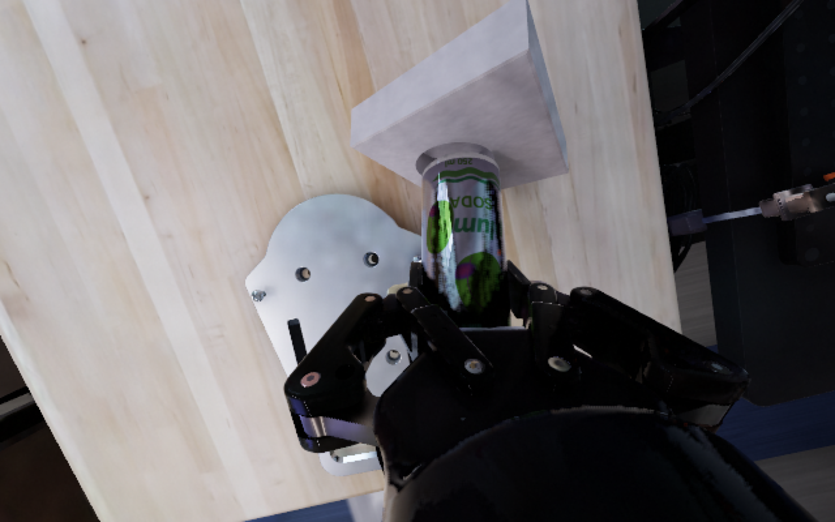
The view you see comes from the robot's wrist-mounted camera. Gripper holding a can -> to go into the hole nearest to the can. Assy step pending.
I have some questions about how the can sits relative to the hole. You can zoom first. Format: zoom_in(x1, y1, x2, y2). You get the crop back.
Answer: zoom_in(320, 130, 570, 380)
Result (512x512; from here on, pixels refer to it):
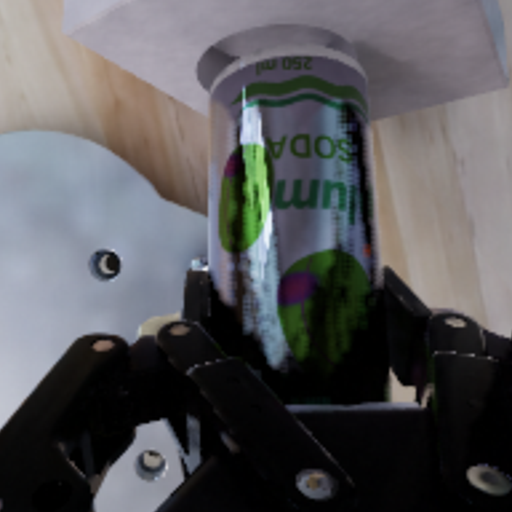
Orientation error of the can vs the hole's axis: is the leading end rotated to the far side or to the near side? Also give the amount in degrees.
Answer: Far side, 6°
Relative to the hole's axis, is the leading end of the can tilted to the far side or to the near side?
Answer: Far side
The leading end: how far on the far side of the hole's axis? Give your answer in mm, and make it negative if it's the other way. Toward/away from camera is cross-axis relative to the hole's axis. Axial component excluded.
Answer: -0.2
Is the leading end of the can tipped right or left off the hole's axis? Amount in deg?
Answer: Left, 1°
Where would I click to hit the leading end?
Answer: (285, 83)
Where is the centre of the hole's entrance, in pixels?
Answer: (274, 71)
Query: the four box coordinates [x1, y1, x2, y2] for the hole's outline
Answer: [196, 24, 357, 106]
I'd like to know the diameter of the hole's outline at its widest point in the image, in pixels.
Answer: 162 px
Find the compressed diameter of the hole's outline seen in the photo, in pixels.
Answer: 82 px
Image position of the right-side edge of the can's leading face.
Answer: (355, 77)
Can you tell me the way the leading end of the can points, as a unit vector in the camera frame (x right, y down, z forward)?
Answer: [0.01, -0.97, 0.23]
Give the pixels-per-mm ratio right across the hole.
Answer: 2.9
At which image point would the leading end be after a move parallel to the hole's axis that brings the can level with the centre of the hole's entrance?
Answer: (285, 70)
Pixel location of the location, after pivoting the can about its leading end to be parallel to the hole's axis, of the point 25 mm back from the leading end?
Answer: (287, 154)
